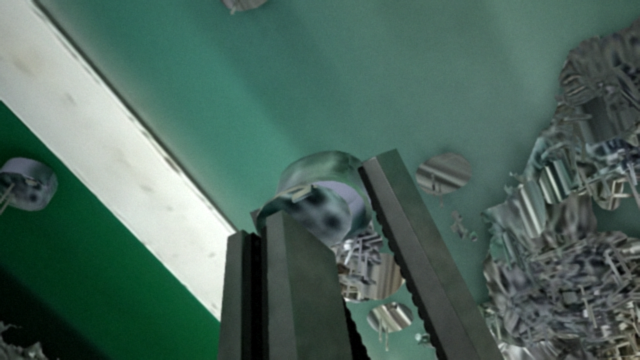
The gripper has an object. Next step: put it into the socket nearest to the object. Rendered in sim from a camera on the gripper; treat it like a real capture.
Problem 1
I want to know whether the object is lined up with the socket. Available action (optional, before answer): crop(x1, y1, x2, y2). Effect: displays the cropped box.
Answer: crop(210, 90, 410, 290)
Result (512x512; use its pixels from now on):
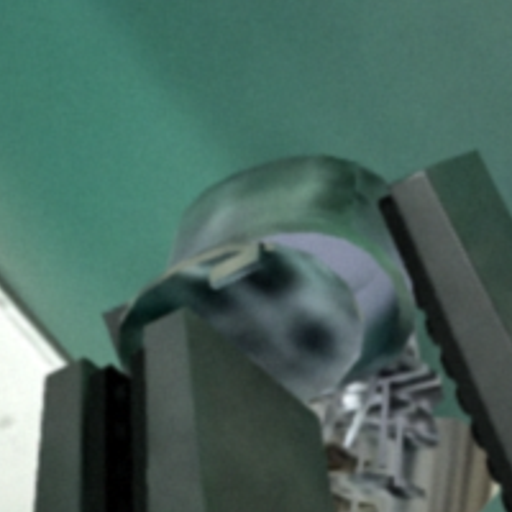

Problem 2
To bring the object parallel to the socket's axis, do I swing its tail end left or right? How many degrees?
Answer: left, 0.9°

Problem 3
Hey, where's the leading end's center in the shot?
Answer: [241, 332]

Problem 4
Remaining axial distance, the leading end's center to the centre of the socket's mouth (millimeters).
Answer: 12.5 mm

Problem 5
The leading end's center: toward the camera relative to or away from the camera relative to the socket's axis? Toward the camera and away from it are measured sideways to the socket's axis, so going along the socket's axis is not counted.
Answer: toward

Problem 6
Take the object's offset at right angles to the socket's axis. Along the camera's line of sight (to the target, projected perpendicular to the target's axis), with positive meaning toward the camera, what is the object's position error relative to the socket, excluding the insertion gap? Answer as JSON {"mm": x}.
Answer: {"mm": 7.7}

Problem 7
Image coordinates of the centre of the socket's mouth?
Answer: [286, 316]

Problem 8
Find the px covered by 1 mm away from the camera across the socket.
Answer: 7.3

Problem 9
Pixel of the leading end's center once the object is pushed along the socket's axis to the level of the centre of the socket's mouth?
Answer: [253, 253]

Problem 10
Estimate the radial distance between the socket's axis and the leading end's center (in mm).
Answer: 8.8 mm
